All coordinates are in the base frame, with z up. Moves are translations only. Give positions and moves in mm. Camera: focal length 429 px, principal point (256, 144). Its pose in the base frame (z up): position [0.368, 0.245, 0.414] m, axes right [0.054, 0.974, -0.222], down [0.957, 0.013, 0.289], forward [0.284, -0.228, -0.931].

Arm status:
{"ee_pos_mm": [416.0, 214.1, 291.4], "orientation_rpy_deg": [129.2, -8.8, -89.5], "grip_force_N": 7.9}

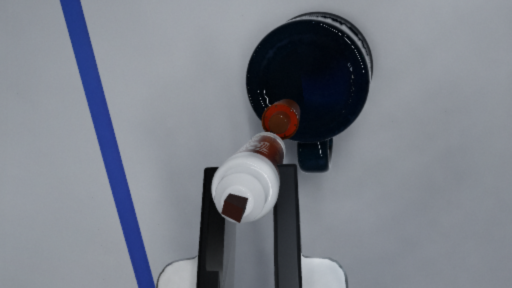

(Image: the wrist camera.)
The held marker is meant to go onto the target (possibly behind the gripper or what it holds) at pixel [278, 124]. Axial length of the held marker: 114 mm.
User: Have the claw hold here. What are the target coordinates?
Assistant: [416.0, 214.1, 291.4]
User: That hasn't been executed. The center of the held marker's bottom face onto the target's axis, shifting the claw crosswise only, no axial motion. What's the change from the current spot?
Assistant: [-8.8, 3.2, 0.0]
